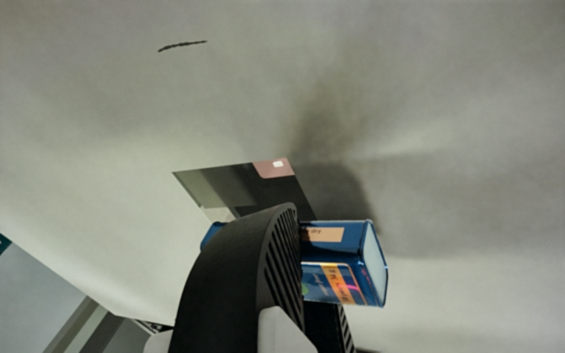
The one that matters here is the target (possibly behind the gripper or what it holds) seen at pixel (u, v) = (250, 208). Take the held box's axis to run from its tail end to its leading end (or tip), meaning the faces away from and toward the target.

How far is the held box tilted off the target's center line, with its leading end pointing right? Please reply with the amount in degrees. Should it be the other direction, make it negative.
0
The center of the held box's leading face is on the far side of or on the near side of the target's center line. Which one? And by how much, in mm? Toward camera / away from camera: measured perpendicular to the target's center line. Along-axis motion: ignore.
8.7 mm to the near side
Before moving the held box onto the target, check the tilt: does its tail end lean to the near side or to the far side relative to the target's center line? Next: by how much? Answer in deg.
0°
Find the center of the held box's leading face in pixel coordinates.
[297, 242]
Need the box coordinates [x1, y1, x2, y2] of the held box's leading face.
[217, 216, 388, 268]
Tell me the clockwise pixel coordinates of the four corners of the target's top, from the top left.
[170, 171], [286, 156], [330, 245], [226, 243]
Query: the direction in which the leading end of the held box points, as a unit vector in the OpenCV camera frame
[0.32, -0.67, 0.67]
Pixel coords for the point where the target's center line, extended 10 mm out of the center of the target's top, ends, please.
[242, 223]
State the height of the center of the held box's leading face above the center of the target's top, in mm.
12.9
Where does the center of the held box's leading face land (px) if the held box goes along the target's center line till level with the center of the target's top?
[305, 221]
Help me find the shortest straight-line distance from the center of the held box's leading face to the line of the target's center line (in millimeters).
30.3
